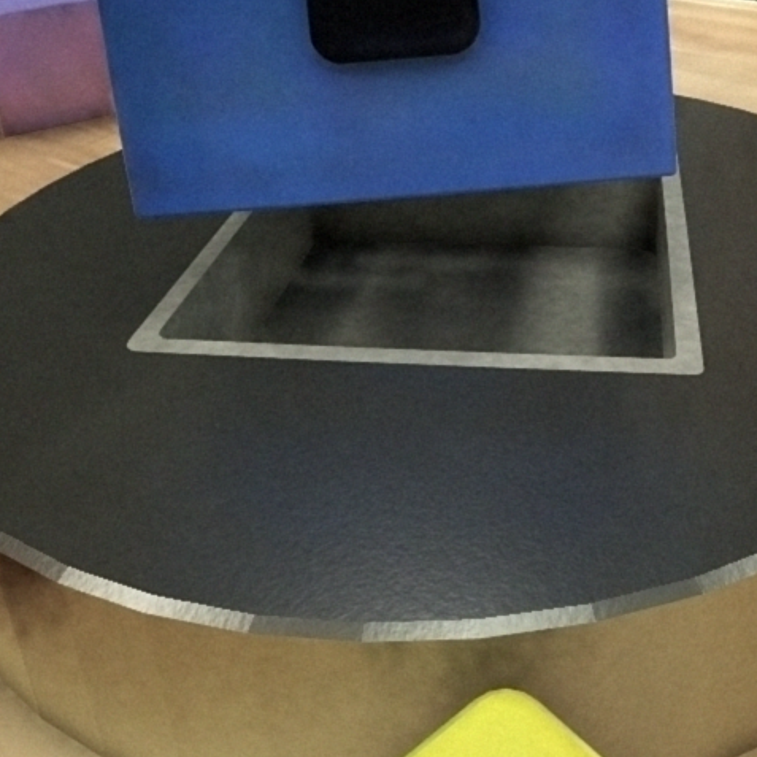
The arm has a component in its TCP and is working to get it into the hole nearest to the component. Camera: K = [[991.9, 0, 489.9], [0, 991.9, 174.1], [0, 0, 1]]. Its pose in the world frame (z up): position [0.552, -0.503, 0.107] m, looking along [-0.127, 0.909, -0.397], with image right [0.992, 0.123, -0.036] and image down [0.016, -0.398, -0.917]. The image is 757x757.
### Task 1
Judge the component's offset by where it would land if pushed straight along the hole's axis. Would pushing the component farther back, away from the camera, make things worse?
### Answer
Yes

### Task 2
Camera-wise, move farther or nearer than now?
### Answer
Nearer

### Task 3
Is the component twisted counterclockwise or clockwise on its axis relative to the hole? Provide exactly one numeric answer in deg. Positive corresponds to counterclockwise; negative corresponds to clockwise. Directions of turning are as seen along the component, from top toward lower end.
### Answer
+7

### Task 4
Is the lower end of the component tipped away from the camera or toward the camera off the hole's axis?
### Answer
toward

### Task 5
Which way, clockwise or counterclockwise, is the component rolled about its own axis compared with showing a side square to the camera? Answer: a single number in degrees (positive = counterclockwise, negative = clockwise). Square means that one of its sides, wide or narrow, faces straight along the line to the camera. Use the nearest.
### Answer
-6

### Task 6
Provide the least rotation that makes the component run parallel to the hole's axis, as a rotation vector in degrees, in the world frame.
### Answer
[10, 4, 0]

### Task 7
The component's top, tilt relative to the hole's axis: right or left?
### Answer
left

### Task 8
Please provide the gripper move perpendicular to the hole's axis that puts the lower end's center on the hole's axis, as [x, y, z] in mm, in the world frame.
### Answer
[3.7, -1.2, 0.0]

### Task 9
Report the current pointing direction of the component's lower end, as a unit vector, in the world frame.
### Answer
[0.08, -0.18, -0.98]
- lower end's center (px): (424, 147)
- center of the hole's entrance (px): (448, 229)
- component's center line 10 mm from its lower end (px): (418, 90)
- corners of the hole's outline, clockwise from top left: (303, 146), (659, 151), (677, 359), (151, 339)
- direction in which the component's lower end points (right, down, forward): [0.09, 0.97, 0.21]
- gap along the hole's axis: 15 mm
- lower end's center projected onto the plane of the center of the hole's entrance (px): (429, 225)
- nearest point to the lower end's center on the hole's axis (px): (443, 149)
